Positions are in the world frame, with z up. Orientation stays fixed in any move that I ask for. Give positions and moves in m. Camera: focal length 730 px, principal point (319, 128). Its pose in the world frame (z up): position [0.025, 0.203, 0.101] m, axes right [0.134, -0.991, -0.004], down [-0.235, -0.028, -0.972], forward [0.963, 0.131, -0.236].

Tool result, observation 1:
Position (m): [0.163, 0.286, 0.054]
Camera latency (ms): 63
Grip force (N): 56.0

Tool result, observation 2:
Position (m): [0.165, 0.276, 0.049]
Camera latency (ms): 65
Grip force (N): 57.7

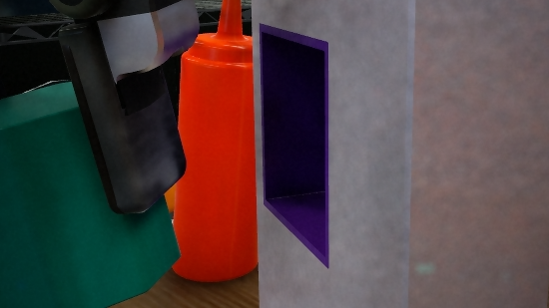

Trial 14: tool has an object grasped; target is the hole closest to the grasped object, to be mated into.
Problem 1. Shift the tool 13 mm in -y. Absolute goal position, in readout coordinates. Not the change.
[0.165, 0.263, 0.049]
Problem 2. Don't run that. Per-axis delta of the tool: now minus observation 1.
[0.002, -0.010, -0.005]
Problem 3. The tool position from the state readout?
[0.165, 0.276, 0.049]
